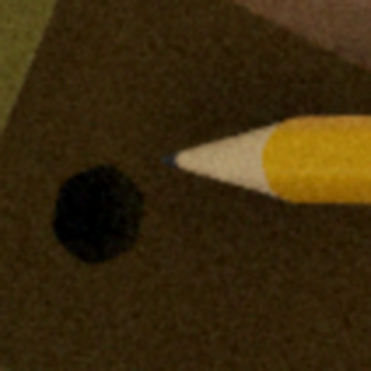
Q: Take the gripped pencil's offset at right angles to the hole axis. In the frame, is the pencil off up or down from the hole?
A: up

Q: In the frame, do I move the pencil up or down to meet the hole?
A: down

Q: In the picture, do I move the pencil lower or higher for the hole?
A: Move it lower in the picture.

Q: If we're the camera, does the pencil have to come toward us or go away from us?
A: toward us

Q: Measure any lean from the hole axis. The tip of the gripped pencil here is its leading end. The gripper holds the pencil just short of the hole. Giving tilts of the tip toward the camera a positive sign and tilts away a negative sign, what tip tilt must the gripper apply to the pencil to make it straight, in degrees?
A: -3°

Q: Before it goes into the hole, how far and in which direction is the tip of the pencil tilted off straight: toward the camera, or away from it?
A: 3° toward the camera
